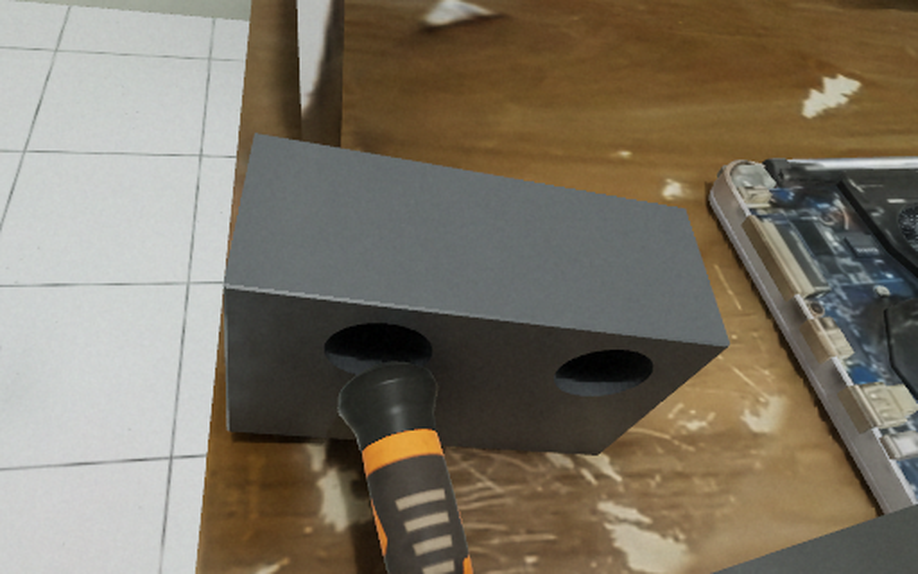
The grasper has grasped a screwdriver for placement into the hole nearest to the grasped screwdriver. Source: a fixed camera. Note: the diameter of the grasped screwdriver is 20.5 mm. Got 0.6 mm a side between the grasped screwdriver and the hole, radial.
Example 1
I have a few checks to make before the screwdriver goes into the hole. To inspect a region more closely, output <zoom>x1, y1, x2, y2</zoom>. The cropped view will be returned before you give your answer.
<zoom>240, 234, 580, 574</zoom>
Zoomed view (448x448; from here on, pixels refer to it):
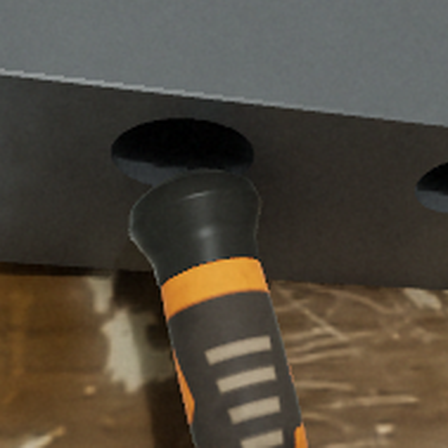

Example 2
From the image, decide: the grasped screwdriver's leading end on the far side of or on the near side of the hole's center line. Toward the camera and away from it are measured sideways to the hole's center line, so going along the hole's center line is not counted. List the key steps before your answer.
Leading end at (186, 179), hole at (183, 156)
Gap along the axis ≈ 1.2 mm
Pushed straight in, it lands at (187, 172)
Its miss has a component of 15.8 px to the far side
Scale that way ≈ 3.14 px/mm
Offset = 15.8 / 3.14 = 5.0 mm
=> far side

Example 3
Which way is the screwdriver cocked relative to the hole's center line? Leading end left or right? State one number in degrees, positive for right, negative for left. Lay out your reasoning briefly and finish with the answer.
Leading end at (186, 179)
30 mm back along its center line: (233, 370)
If it were straight, that would be at (180, 373)
The difference has a component of 53.8 px right
At about 7.25 px/mm, that's 53.8 / 7.25 = 7.4 mm
Its back end leans asin(7.4 / 30) = 14° that way, so its leading end points left
=> -14

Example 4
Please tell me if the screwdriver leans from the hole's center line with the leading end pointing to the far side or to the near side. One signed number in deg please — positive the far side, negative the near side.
-5

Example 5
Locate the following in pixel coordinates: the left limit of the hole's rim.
(110, 154)

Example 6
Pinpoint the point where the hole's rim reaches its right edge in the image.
(254, 157)

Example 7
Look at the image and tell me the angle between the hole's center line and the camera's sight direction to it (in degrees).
60°

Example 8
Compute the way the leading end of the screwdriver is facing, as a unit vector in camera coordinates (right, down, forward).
[-0.28, -0.84, 0.46]
